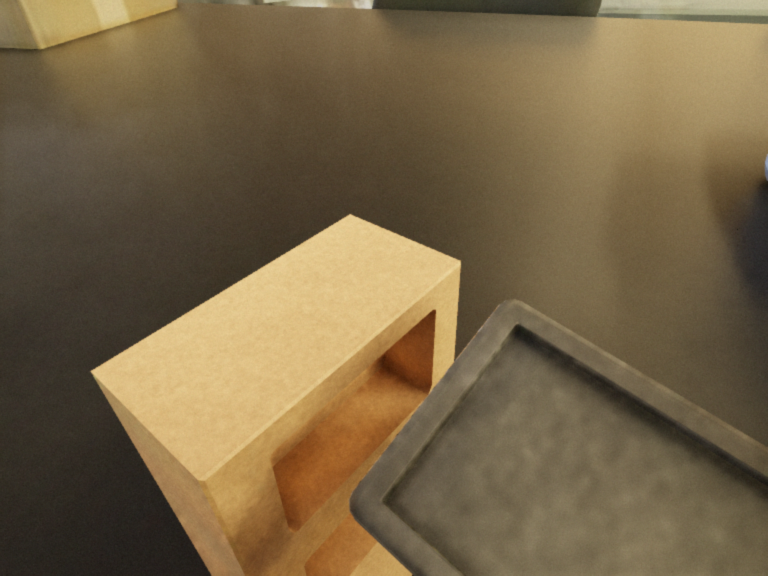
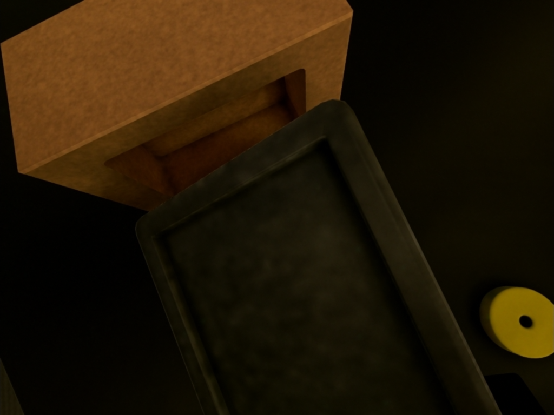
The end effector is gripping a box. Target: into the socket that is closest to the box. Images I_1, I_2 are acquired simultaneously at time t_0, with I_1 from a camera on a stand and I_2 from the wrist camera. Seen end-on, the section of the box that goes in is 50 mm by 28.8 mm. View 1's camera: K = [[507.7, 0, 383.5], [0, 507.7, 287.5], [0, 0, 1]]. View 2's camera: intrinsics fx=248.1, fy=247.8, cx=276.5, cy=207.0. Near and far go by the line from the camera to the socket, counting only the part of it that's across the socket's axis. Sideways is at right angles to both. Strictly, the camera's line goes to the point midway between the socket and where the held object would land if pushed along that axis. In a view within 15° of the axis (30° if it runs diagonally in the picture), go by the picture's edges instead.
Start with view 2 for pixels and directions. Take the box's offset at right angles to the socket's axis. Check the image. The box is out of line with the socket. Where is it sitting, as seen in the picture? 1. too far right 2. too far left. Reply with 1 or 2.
1
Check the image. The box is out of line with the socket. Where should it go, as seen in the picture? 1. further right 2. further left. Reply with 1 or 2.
2
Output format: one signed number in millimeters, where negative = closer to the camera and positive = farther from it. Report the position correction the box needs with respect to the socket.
8.7
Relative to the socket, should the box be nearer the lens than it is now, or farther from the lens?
Farther
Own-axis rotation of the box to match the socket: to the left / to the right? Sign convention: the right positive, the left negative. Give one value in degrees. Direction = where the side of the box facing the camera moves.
20
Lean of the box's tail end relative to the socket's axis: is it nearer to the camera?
No
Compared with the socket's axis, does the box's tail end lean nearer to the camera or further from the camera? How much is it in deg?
Further, 7°
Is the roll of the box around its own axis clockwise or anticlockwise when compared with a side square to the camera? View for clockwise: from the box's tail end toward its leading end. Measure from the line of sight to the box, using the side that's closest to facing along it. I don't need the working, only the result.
Anticlockwise
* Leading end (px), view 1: [435, 414]
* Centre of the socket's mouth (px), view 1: [367, 416]
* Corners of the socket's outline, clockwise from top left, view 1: [266, 457], [435, 307], [432, 390], [291, 536]
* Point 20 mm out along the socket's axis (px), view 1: [441, 467]
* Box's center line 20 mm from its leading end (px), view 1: [522, 479]
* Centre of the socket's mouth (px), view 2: [222, 146]
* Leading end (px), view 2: [250, 175]
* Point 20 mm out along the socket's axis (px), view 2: [248, 211]
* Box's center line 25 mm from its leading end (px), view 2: [293, 280]
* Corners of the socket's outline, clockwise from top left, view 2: [97, 164], [304, 66], [308, 134], [171, 197]
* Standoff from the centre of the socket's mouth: 14.8 mm
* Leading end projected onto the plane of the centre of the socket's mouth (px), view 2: [228, 123]
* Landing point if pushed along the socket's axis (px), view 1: [379, 379]
